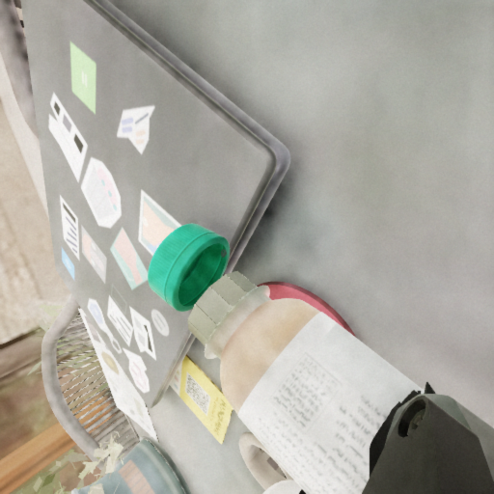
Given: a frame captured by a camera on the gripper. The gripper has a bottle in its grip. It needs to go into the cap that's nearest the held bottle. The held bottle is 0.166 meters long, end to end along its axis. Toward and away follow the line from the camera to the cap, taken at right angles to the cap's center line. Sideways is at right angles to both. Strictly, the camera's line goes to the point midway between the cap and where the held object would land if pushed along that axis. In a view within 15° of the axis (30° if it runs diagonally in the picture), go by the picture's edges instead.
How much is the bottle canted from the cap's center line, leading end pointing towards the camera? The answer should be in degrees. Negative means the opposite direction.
-1
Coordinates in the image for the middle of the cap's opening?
(204, 275)
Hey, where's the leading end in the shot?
(216, 301)
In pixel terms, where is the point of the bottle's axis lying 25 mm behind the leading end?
(256, 337)
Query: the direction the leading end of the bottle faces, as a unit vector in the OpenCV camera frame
[-0.72, -0.56, 0.41]
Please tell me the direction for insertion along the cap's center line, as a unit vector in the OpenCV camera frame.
[-0.81, -0.45, 0.37]
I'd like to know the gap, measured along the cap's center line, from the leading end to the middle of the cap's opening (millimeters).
11.6
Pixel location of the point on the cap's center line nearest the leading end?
(223, 287)
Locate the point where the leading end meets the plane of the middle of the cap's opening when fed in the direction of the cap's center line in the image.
(198, 288)
